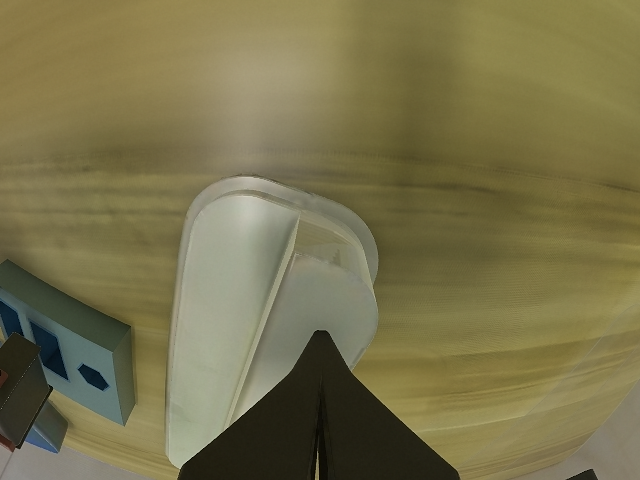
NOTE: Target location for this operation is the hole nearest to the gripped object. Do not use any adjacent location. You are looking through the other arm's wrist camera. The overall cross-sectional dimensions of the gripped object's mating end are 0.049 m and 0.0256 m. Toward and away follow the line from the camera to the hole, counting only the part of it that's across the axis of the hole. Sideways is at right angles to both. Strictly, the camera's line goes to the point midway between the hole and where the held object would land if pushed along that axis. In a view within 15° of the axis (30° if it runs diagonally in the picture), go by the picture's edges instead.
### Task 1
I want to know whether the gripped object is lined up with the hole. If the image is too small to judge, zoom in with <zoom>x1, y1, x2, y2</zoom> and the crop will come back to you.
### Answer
<zoom>0, 280, 170, 450</zoom>
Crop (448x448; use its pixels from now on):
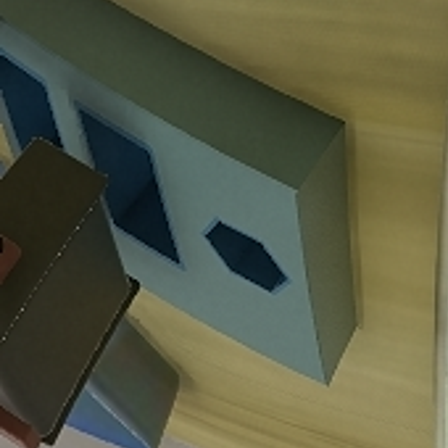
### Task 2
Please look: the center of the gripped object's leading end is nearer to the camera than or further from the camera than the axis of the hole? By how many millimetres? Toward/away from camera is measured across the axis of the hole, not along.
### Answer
3 mm further
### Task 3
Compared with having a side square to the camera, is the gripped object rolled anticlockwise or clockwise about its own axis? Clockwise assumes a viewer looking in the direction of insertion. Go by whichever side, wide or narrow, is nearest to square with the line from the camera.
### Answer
Anticlockwise
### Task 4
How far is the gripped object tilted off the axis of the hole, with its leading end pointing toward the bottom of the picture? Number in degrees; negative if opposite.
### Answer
-2.8
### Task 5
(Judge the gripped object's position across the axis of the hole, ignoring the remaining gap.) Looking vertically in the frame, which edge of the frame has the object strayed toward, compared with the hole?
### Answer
The top edge
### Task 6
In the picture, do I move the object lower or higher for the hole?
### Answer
Move it lower in the picture.
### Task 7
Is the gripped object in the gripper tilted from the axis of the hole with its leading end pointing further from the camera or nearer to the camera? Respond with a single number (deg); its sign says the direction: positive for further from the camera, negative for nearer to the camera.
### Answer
+3.1
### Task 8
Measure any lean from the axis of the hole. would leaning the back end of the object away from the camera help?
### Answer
yes
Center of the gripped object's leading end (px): (92, 212)
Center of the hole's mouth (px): (129, 192)
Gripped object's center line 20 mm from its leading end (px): (55, 265)
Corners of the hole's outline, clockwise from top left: (77, 107), (149, 151), (181, 266), (114, 225)
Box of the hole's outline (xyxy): [77, 107, 181, 266]
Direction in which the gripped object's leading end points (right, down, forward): [-0.06, -0.43, 0.90]
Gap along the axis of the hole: 12 mm
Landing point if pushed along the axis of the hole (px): (116, 183)
